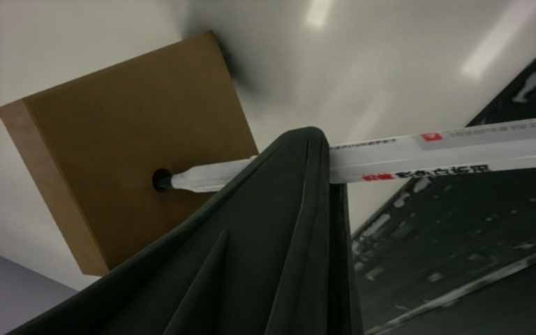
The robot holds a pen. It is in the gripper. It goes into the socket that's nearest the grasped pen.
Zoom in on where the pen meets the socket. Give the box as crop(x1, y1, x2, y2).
crop(130, 130, 250, 250)
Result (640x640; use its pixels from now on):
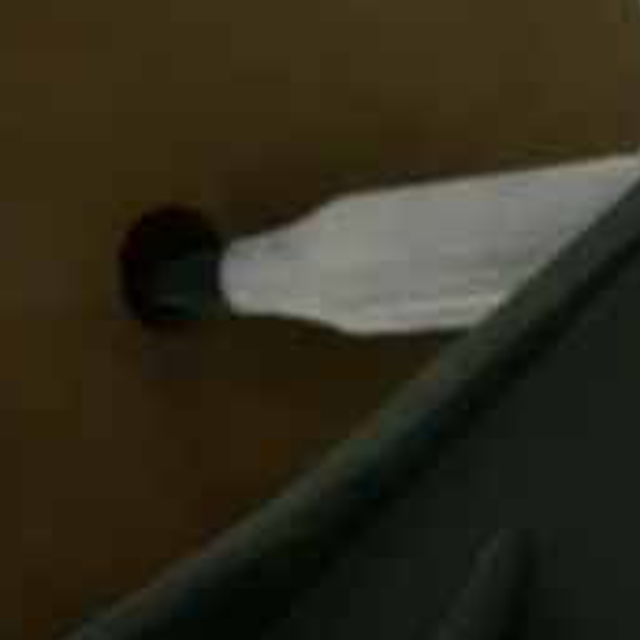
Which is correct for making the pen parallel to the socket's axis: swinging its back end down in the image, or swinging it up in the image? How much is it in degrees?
down, 1 deg
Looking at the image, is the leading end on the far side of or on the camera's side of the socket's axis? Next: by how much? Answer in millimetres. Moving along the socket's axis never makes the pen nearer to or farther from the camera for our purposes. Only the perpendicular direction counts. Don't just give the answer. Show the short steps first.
Leading end at (150, 286), socket at (175, 271)
Gap along the axis ≈ 1.1 mm
Pushed straight in, it lands at (139, 287)
Its miss has a component of 36.6 px towards the camera
Scale that way ≈ 13.43 px/mm
Offset = 36.6 / 13.43 = 2.7 mm
So: camera's side, 2.7 mm
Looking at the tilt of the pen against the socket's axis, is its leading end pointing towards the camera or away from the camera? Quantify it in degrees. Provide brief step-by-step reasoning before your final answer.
Leading end at (150, 286)
20 mm back along its center line: (427, 256)
If it were straight, that would be at (368, 266)
The difference has a component of 67.0 px away from the camera
At about 13.36 px/mm, that's 67.0 / 13.36 = 5.0 mm
Its back end leans asin(5.0 / 20) = 14° that way, so its leading end points towards the camera
So: towards, 14 deg
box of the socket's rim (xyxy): [119, 204, 229, 338]
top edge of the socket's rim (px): (168, 204)
